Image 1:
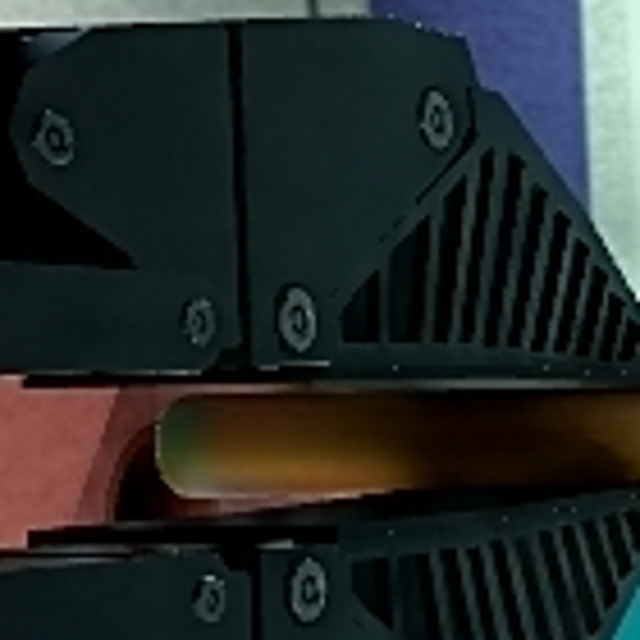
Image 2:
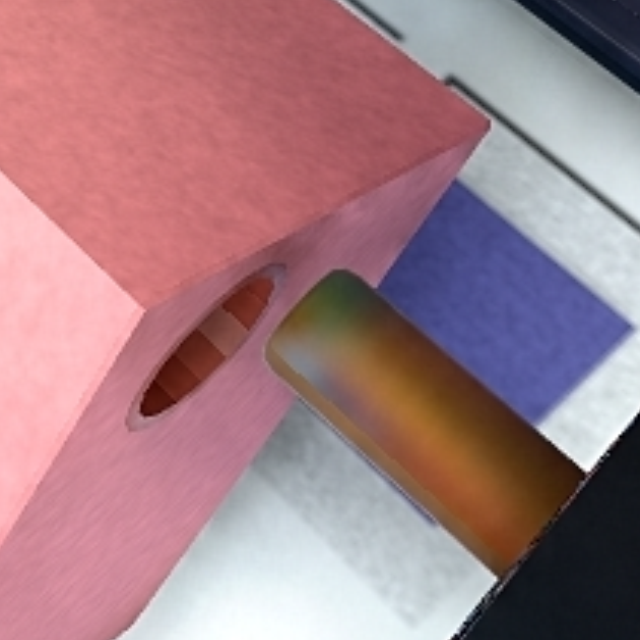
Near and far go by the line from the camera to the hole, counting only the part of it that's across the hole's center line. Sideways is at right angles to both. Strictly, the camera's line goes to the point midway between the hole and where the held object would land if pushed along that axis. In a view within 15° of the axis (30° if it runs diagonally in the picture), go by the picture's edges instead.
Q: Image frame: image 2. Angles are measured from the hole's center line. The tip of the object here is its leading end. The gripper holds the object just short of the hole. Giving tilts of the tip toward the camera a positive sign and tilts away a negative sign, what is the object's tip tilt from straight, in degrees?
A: +7.6°

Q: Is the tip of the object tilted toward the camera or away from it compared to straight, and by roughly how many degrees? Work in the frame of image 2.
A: Toward the camera, 7.6°

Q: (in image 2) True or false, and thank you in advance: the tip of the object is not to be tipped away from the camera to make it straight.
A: False

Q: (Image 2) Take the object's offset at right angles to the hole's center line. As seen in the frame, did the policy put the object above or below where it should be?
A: Above
